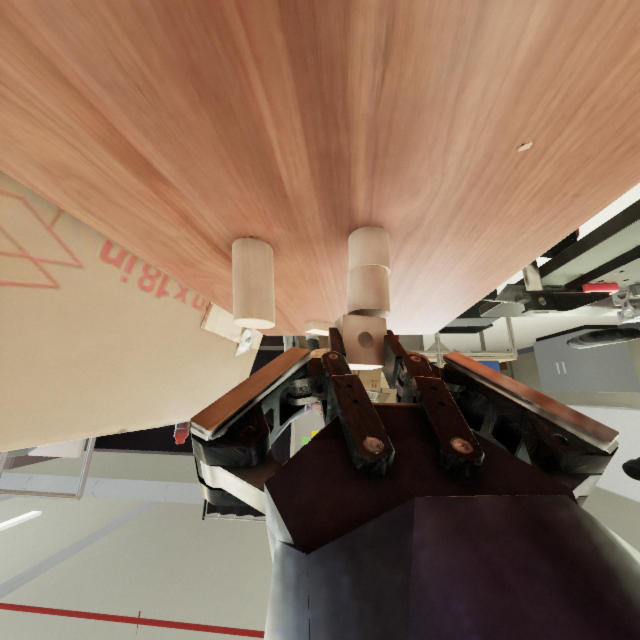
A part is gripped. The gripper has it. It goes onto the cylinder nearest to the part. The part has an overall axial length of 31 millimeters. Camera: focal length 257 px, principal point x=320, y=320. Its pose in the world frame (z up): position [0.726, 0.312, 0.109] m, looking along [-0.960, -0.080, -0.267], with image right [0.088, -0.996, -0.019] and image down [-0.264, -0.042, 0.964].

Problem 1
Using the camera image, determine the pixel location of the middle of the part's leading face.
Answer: x=356, y=321
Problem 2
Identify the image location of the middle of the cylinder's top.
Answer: x=368, y=315
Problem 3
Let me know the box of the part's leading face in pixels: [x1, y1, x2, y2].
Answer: [330, 313, 386, 328]
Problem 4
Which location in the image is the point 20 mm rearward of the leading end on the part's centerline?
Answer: x=357, y=351
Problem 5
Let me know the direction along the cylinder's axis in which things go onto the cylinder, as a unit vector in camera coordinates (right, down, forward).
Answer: [0.02, -0.96, 0.27]
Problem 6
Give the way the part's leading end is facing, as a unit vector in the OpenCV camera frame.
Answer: [0.03, -0.96, 0.28]
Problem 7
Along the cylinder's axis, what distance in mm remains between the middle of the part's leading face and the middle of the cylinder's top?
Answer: 4.1 mm
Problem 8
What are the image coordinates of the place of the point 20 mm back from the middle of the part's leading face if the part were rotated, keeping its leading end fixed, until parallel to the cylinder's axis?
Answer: x=357, y=351
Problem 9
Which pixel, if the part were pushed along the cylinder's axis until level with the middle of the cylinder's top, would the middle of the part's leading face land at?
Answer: x=356, y=315
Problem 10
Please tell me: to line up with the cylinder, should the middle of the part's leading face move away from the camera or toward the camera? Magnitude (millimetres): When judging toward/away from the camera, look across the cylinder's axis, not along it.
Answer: Hard to tell from this view: probably between 2.0 mm toward and 9.0 mm away. A closer look or another angle would help.
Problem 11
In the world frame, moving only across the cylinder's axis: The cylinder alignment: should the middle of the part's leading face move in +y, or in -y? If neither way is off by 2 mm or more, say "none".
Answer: -y
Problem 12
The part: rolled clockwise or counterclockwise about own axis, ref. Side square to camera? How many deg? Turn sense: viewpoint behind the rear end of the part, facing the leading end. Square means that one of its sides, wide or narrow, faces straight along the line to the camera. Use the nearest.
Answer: Clockwise, 21.3°
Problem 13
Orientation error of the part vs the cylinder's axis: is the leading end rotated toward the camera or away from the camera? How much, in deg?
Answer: Away, 1.0°
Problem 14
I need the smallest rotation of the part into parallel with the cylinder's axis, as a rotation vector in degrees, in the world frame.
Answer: [1, -1, 0]
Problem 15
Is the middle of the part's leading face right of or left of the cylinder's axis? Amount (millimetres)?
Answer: Left, 7.8 mm
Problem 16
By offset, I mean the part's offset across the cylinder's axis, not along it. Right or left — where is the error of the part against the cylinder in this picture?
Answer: Left
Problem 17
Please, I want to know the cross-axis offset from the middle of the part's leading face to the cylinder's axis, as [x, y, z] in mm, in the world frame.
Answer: [2.3, -7.5, 0.0]
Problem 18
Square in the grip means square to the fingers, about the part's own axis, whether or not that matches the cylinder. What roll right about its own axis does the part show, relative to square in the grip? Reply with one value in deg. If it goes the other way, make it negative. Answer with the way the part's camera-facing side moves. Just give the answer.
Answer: 11.4
